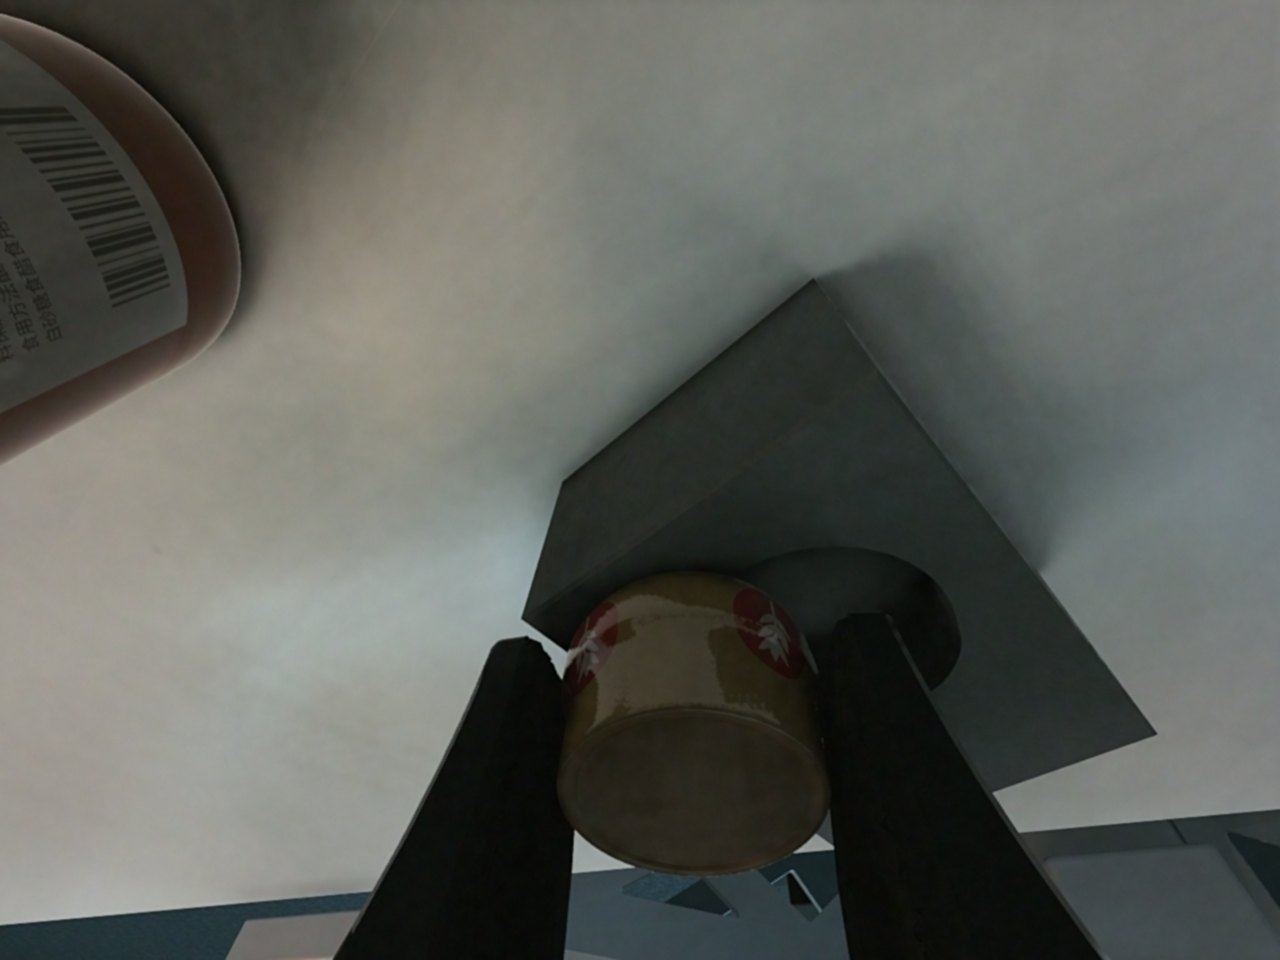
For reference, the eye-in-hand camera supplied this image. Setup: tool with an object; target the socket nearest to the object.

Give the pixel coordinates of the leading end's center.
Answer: (689, 666)
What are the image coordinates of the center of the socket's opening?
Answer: (816, 654)
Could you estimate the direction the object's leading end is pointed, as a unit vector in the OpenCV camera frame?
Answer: [0.06, -0.48, 0.88]
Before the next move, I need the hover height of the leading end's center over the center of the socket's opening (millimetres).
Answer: 1.5 mm
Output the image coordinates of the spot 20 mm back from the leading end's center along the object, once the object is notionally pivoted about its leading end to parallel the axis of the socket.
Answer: (691, 798)
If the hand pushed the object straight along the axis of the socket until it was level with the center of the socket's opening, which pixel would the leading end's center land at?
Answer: (689, 658)
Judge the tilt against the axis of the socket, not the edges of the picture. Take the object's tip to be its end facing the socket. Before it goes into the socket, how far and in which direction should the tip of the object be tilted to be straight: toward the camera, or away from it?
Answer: 4° toward the camera
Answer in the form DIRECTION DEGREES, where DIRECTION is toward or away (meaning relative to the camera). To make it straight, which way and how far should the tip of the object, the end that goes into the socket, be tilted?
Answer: toward 4
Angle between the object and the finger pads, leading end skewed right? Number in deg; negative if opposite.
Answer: 0
